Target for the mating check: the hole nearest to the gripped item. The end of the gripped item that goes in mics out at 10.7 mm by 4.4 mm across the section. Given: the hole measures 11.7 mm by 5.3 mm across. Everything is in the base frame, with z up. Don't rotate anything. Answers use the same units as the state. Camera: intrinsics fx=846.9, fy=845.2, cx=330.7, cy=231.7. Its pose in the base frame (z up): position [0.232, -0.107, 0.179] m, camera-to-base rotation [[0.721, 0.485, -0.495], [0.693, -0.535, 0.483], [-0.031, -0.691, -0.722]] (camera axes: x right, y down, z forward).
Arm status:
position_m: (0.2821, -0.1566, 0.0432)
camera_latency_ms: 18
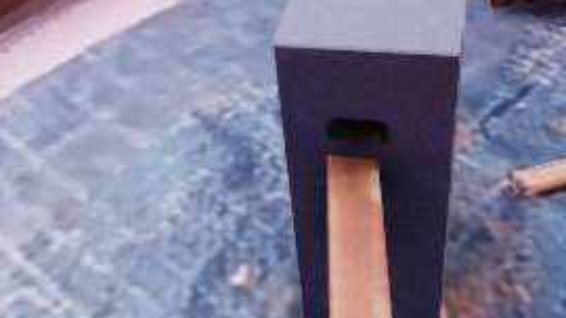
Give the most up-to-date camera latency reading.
18 ms
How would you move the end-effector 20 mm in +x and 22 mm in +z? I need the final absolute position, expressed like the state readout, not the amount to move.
(0.3021, -0.1566, 0.0652)
